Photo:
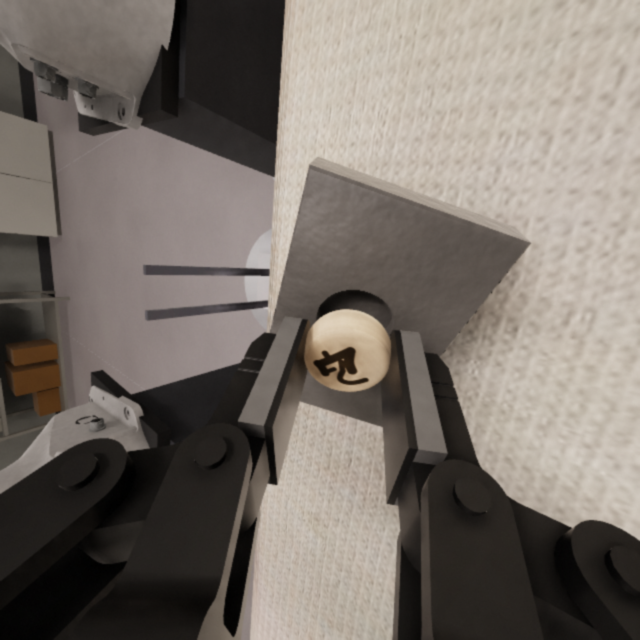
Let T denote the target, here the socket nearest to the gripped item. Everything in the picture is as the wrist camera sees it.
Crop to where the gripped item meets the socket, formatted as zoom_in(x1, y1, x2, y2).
zoom_in(240, 230, 420, 410)
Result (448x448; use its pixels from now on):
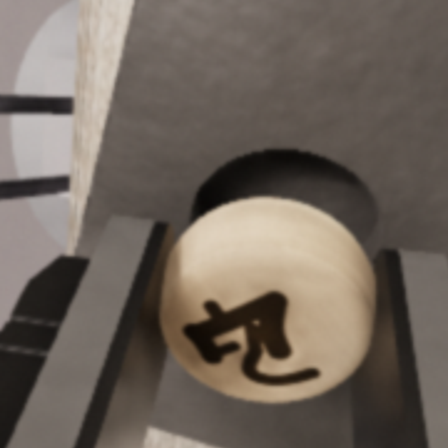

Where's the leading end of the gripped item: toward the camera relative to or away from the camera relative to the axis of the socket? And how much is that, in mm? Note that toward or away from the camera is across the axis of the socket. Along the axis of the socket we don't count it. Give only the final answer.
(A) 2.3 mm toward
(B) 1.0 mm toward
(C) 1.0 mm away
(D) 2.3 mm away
A

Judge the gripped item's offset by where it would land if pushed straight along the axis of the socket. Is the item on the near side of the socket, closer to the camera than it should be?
Yes

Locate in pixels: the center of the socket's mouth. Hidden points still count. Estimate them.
(284, 231)

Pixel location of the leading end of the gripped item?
(269, 272)

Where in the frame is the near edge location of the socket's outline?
(293, 149)

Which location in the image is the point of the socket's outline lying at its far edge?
(275, 301)

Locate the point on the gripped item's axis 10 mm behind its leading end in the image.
(264, 329)

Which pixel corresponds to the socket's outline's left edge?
(189, 220)

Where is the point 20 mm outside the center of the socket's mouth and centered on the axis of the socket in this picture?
(272, 336)

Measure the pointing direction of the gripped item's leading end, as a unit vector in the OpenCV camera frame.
[0.13, -0.58, 0.80]

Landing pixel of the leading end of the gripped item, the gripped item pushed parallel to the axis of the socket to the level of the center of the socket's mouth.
(276, 217)

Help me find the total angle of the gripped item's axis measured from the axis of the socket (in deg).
2°
